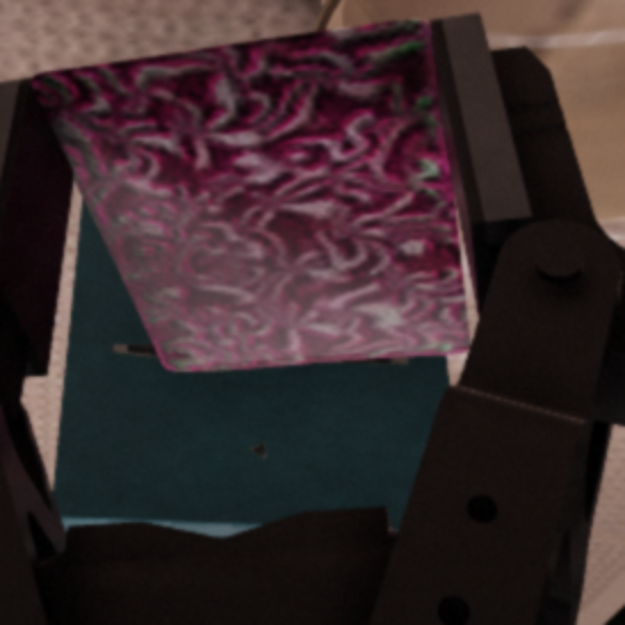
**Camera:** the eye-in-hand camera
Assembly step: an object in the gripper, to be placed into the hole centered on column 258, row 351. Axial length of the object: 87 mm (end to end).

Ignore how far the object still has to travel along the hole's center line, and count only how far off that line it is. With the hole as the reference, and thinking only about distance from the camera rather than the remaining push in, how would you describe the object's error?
Closer to the camera than the target
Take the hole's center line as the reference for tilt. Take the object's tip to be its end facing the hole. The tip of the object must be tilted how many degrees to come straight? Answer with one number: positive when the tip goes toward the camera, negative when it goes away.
-3°
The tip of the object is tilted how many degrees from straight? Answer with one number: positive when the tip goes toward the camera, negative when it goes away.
+3°
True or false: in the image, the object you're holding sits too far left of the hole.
False
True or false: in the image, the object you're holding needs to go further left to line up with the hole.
True
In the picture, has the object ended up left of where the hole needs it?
No
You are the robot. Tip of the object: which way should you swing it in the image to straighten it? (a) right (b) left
b
